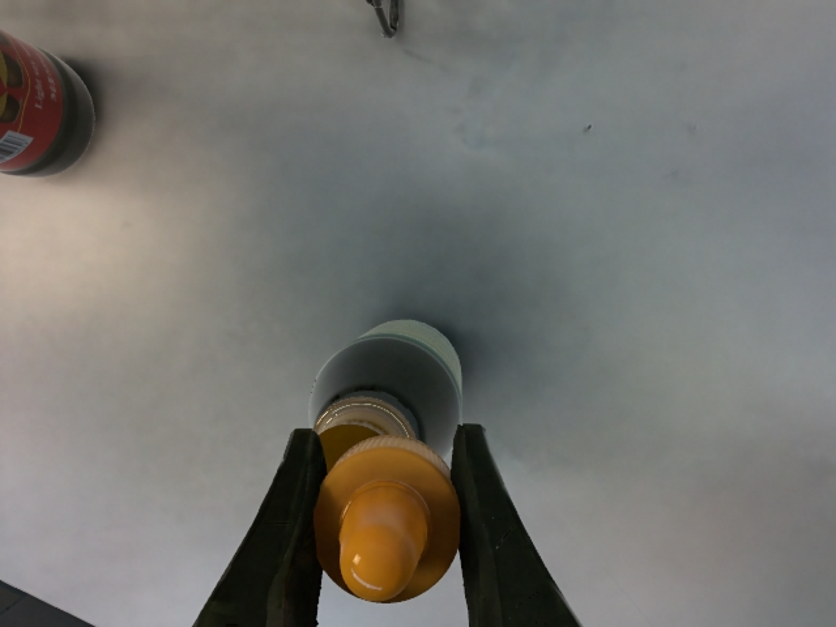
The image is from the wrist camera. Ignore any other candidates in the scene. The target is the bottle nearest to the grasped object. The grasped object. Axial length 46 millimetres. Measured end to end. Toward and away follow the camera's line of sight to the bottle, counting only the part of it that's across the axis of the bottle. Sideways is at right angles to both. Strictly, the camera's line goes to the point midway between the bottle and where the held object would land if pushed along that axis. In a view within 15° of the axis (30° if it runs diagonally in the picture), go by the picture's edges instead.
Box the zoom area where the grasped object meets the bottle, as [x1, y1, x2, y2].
[260, 267, 620, 627]
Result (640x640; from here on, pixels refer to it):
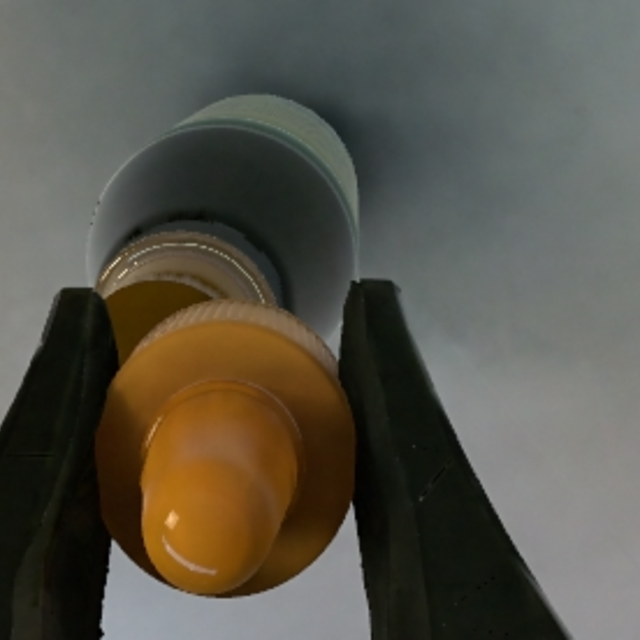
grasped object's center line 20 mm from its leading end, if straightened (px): (210, 492)
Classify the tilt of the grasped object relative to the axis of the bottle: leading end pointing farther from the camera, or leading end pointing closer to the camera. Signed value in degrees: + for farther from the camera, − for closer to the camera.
10.3
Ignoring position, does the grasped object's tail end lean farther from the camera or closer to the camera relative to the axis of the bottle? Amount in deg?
10.3 deg closer
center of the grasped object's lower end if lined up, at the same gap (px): (139, 404)
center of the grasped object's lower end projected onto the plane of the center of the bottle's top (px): (244, 382)
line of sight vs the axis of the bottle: 21.5 deg
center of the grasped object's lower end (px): (232, 421)
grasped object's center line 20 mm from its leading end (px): (223, 461)
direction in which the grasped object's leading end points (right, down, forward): [0.01, 0.10, 0.99]
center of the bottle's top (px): (160, 367)
